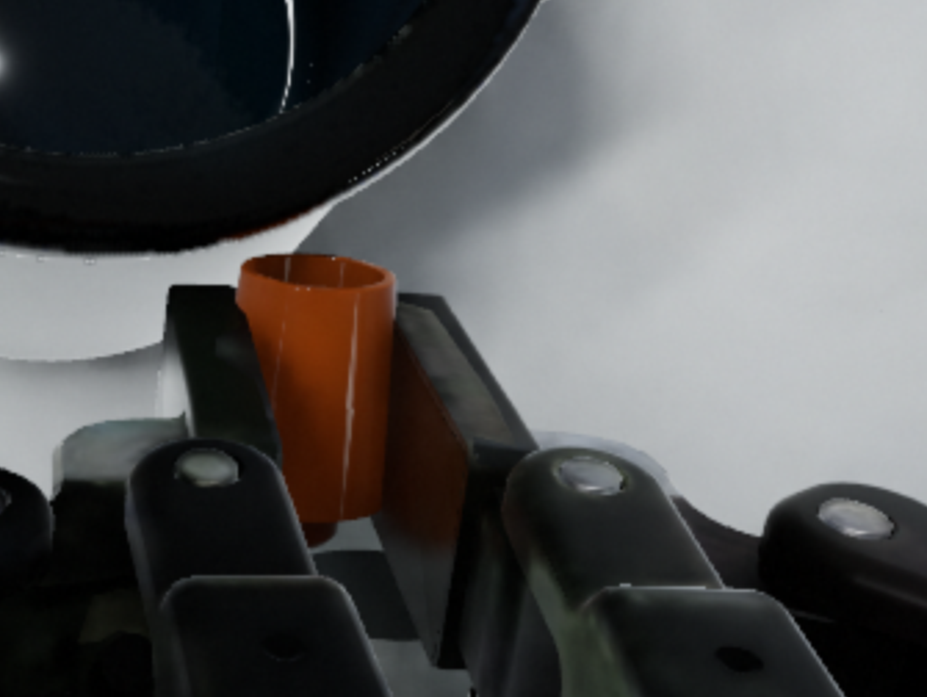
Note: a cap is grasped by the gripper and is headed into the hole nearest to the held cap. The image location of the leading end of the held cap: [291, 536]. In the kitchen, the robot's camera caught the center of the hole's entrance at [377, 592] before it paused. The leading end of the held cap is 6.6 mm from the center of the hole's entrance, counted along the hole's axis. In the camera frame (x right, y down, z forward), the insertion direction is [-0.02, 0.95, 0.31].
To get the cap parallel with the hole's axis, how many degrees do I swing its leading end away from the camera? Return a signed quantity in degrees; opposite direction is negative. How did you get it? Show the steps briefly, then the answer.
If it were straight, the cap would be seen about 66° from end-on
It's seen about 68° from end-on
Its rear end leans 68 - 66 = 2° away from the camera, so its leading end points towards the camera
Final answer: +2

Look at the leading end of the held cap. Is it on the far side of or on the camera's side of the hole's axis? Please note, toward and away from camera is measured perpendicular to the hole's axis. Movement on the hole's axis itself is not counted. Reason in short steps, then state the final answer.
Leading end at [291, 536], hole at [377, 592]
Gap along the axis ≈ 6.6 mm
Pushed straight in, it lands at [287, 594]
Its miss has a component of 11.5 px towards the camera
Scale that way ≈ 4.1 px/mm
Offset = 11.5 / 4.1 = 2.8 mm
Final answer: Camera's side

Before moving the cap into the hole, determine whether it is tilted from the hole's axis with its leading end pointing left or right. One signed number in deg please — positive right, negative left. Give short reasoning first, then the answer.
Leading end at [291, 536]
20 mm back along its center line: [310, 352]
If it were straight, that would be at [305, 353]
The difference has a component of 3.9 px right
At about 10.09 px/mm, that's 3.9 / 10.09 = 0.4 mm
Its rear end leans asin(0.4 / 20) = 1° that way, so its leading end points left
Final answer: -1

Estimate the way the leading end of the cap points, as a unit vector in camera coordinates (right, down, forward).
[-0.05, 0.95, 0.30]

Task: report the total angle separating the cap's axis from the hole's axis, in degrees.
2
